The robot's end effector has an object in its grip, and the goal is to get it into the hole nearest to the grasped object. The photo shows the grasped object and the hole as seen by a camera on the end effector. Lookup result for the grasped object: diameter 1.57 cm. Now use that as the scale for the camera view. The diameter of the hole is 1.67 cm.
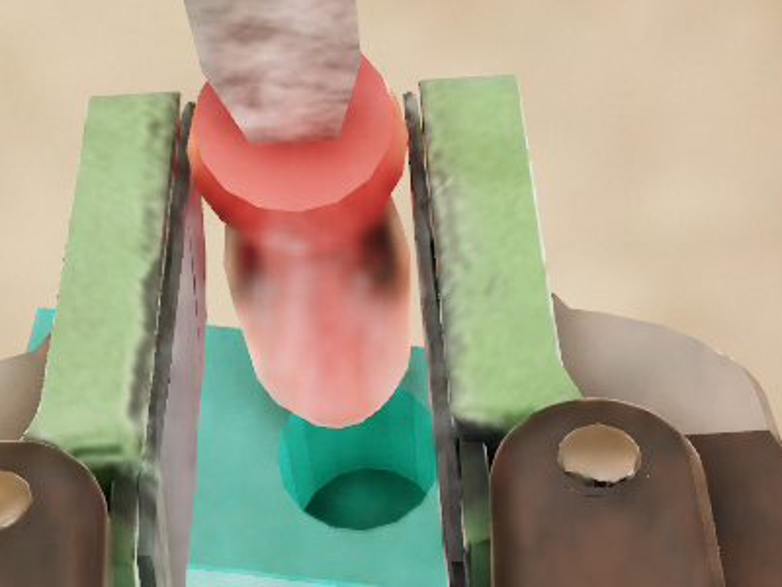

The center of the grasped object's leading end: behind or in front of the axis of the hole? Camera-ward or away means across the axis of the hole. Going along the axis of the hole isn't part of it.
Behind
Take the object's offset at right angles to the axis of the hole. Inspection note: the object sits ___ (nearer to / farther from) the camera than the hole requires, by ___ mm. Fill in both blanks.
Farther from, 8.2 mm
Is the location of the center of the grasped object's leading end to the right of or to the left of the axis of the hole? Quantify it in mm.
Left, 1.3 mm
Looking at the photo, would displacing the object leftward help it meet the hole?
No
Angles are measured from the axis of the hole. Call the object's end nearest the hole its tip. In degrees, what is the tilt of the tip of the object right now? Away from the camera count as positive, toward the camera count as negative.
+9°
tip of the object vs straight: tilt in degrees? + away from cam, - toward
+9°
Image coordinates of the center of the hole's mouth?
(359, 452)
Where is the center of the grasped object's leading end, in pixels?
(335, 372)
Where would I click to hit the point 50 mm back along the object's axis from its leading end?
(303, 185)
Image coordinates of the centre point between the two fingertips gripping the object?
(309, 210)
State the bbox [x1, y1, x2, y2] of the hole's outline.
[278, 378, 440, 529]
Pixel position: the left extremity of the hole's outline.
(276, 463)
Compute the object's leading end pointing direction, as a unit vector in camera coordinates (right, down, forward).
[0.03, 0.37, 0.93]
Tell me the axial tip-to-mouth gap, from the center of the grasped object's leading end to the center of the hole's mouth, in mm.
2.3 mm
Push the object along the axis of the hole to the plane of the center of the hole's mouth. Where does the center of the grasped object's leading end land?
(337, 381)
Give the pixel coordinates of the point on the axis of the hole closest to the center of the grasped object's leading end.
(357, 443)
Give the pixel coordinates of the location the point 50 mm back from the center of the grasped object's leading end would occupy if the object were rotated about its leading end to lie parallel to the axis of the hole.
(296, 95)
